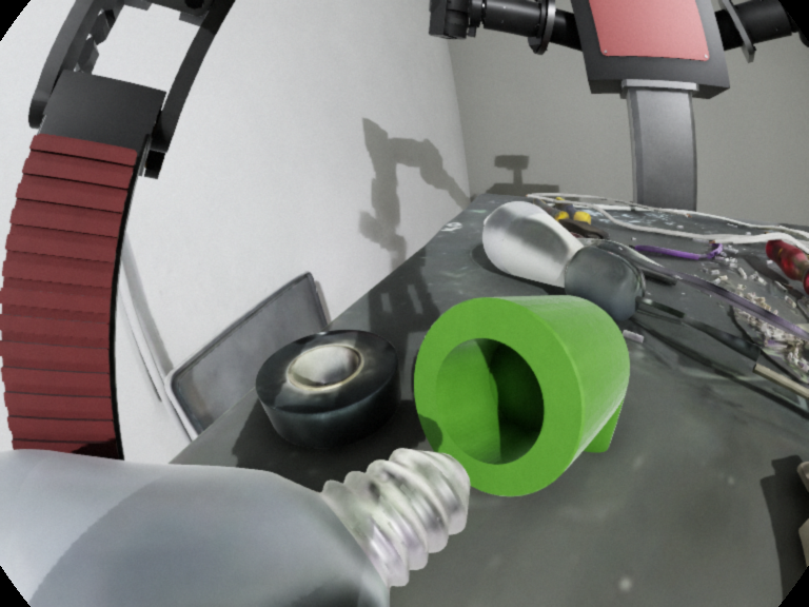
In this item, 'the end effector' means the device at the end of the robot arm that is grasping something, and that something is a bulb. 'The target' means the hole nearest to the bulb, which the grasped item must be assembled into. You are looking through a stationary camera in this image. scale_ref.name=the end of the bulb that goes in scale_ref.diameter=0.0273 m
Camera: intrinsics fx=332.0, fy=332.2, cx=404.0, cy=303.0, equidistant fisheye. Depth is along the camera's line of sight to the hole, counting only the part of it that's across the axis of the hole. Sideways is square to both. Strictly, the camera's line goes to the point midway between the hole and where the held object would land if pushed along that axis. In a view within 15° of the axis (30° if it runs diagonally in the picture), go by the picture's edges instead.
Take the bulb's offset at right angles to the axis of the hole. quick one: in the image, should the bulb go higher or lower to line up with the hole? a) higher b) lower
a
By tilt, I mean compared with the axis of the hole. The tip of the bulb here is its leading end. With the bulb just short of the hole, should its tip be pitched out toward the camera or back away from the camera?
Back away from the camera
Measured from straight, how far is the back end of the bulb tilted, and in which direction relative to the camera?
9°, away from the camera
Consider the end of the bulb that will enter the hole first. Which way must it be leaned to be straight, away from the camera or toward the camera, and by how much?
Away from the camera, 9°
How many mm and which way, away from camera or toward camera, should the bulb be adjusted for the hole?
9.5 mm away from the camera.
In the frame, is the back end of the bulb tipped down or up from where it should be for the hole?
down
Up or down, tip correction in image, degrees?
Down 9°
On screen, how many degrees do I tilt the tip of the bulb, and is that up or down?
9°, down
